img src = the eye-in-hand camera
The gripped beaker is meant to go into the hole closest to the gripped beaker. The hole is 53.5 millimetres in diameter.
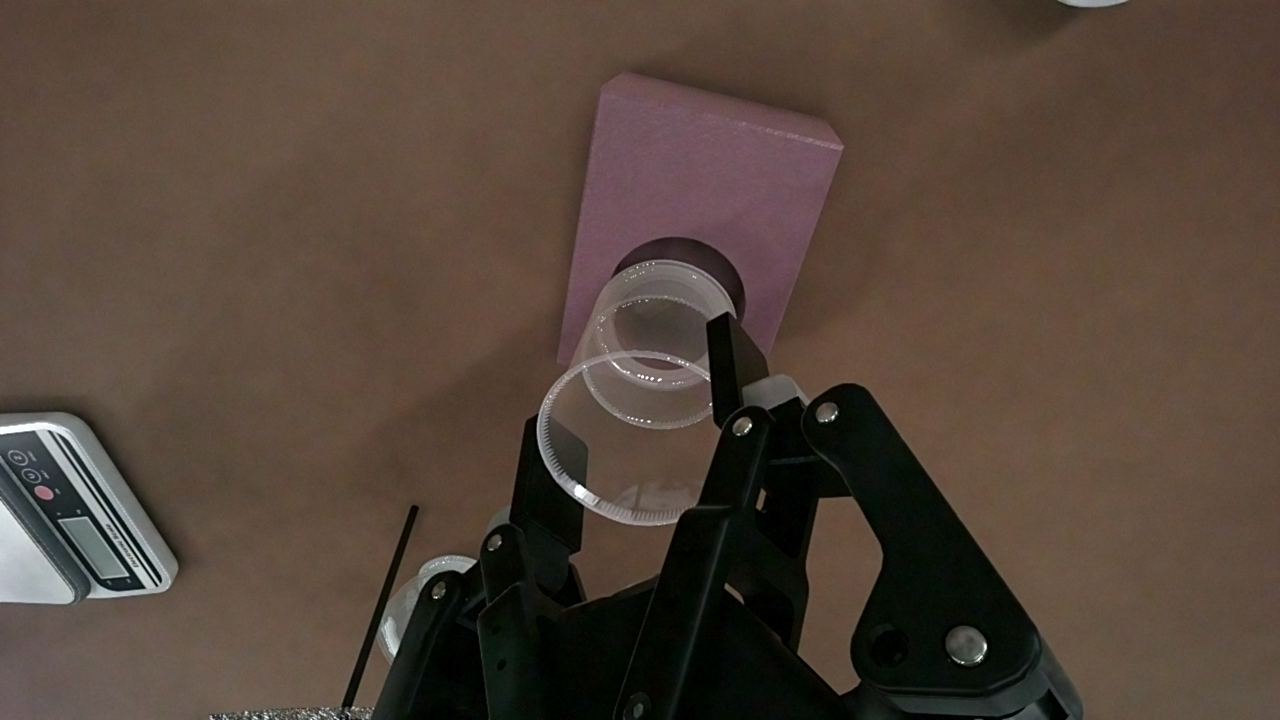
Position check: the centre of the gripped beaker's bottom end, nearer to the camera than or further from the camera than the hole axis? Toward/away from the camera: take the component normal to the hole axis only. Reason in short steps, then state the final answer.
Leading end at (664, 324), hole at (675, 303)
Gap along the axis ≈ 15.1 mm
Pushed straight in, it lands at (668, 307)
Its miss has a component of 5.0 px further from the camera
Scale that way ≈ 2.35 px/mm
Offset = 5.0 / 2.35 = 2.1 mm
So: Further
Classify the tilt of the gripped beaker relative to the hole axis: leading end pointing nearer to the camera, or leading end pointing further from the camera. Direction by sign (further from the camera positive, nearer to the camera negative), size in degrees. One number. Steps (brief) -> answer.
If it were straight, the gripped beaker would be seen about 27° from end-on
It's seen about 28° from end-on
Its rear end leans 28 - 27 = 1° further from the camera, so its leading end points nearer to the camera
So: -1
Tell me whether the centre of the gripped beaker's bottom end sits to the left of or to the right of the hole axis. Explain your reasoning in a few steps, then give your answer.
Leading end at (664, 324), hole at (675, 303)
Gap along the axis ≈ 15.1 mm
Pushed straight in, it lands at (668, 307)
Its miss has a component of 5.9 px to the left
Scale that way ≈ 2.58 px/mm
Offset = 5.9 / 2.58 = 2.3 mm
So: Left
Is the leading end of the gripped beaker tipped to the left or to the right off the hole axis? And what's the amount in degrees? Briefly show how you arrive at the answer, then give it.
Leading end at (664, 324)
50 mm back along its center line: (650, 400)
If it were straight, that would be at (647, 398)
The difference has a component of 2.6 px to the right
At about 3.34 px/mm, that's 2.6 / 3.34 = 0.8 mm
Its rear end leans asin(0.8 / 50) = 1° that way, so its leading end points to the left
So: Left, 1°
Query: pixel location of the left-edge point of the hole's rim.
(607, 289)
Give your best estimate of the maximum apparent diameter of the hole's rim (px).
138 px
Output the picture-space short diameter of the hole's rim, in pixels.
126 px
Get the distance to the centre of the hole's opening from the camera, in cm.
24.6 cm
